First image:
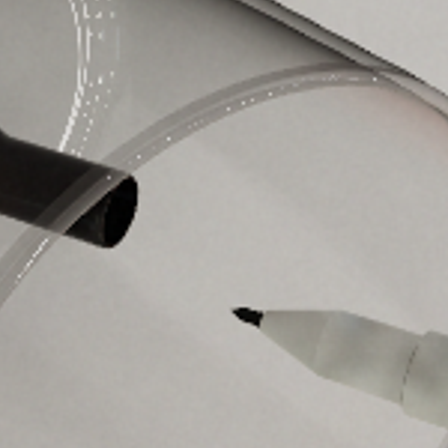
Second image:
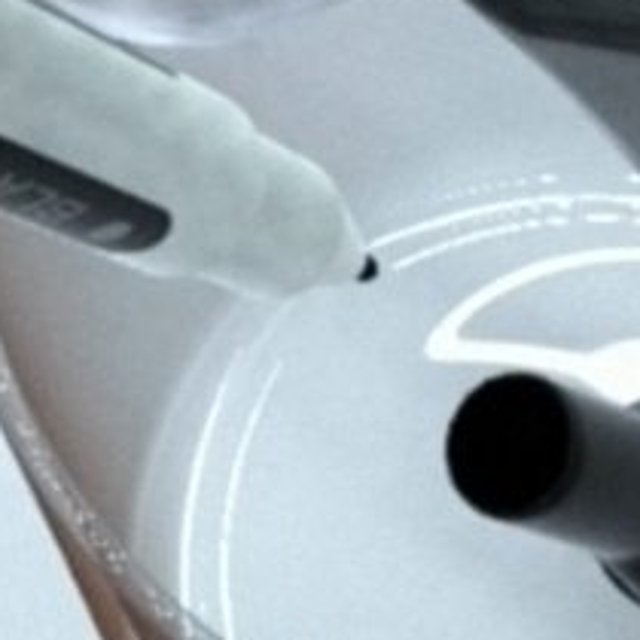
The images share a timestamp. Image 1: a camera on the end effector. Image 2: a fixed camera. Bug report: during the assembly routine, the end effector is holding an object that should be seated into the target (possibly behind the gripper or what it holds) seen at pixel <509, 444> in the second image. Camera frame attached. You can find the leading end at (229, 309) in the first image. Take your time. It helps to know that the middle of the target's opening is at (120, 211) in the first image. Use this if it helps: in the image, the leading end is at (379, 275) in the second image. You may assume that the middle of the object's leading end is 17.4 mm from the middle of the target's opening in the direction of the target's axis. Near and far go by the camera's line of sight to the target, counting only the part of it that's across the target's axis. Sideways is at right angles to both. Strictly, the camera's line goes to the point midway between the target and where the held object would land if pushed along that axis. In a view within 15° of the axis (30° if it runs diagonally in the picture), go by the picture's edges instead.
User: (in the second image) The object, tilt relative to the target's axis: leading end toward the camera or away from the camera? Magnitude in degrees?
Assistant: away, 4°
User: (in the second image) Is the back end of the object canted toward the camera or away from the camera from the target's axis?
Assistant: toward
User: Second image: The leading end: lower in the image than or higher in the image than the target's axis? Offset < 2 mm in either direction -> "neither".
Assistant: higher
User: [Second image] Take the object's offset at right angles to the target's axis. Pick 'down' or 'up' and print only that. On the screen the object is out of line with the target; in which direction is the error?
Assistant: up
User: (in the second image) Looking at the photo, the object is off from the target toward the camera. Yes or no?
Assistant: No
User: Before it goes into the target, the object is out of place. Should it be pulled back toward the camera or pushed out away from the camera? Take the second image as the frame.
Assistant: Pulled back
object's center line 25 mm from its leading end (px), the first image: (412, 370)
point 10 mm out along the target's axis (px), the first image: (189, 233)
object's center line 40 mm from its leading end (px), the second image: (47, 120)
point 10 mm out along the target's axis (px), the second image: (439, 420)
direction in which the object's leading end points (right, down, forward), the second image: [0.35, 0.09, 0.93]
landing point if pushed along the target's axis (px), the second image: (504, 327)
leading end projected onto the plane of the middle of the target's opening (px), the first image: (108, 270)
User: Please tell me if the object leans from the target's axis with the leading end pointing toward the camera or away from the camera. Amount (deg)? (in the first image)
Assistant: away, 4°
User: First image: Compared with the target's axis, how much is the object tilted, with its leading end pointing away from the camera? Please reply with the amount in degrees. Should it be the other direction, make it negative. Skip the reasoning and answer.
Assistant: +4
